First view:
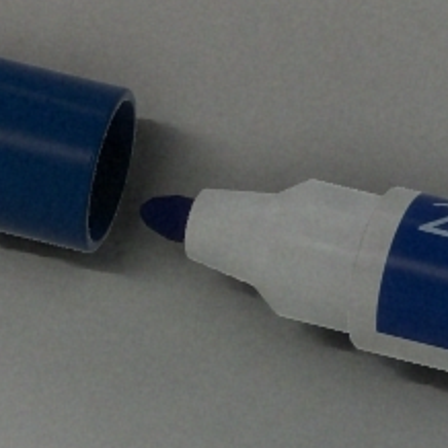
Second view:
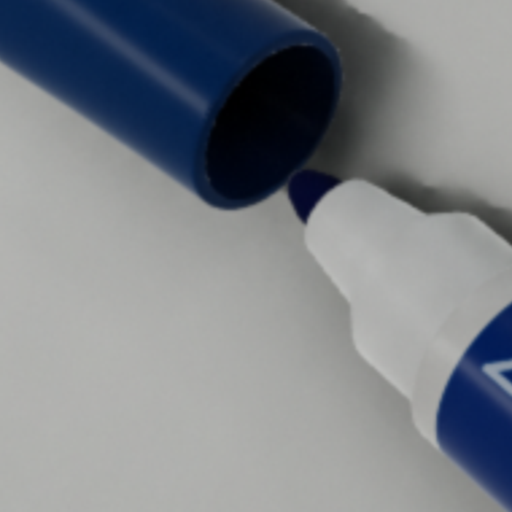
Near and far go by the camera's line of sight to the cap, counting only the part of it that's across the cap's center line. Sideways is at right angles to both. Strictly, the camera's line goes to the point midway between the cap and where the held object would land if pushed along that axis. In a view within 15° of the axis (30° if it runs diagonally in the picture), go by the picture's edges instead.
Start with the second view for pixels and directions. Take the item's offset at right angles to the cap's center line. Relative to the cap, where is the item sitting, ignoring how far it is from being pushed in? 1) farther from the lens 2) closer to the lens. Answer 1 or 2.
1

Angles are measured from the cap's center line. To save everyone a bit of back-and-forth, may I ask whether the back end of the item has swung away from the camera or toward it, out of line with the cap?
Toward

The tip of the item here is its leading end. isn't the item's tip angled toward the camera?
no

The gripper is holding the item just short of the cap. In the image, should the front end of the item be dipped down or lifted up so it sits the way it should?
down

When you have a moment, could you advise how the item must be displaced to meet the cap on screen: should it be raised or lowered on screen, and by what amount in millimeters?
Raised, 2.5 mm

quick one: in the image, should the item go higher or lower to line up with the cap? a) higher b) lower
a
